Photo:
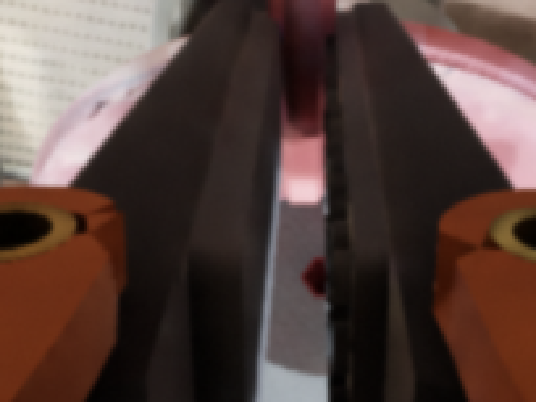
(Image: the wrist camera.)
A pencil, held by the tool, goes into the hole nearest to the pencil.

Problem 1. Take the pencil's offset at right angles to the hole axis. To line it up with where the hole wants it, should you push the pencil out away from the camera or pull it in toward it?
Push out
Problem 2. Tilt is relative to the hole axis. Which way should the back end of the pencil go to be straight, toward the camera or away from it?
Away from the camera, by 9°.
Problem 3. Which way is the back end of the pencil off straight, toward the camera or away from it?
Toward the camera, by 9°.
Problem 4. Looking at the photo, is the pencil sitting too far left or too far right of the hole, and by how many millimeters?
Too far left, 4.2 mm
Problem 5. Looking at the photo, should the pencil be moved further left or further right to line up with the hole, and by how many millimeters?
Further right, 4.2 mm
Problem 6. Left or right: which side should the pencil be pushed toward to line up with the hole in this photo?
right
